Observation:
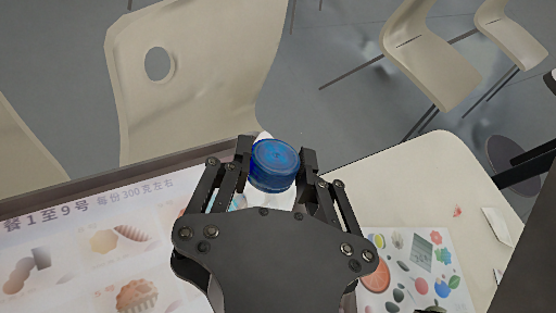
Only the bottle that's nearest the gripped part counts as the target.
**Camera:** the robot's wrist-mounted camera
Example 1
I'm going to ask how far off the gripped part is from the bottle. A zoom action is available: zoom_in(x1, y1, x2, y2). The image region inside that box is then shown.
zoom_in(220, 120, 330, 230)
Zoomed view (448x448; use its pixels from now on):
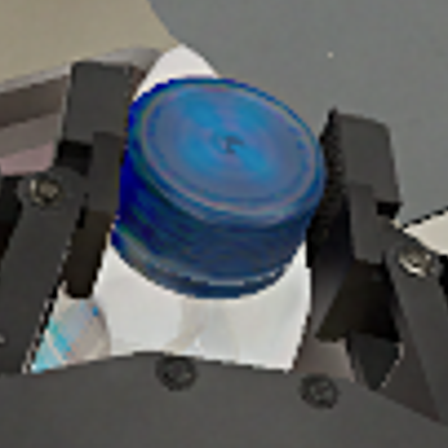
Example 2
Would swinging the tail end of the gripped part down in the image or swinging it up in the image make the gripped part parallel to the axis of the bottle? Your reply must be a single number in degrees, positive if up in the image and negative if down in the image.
-17
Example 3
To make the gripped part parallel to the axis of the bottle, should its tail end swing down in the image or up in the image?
down
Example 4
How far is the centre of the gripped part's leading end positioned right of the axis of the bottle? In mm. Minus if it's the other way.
0.6
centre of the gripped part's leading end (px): (197, 220)
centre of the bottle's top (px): (143, 283)
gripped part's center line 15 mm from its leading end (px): (224, 153)
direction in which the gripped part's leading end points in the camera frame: [-0.28, 0.69, 0.67]
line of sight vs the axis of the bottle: 27 degrees
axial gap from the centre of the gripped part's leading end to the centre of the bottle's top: 27.1 mm
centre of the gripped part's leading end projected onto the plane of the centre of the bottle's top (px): (146, 284)
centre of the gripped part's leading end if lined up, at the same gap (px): (194, 219)
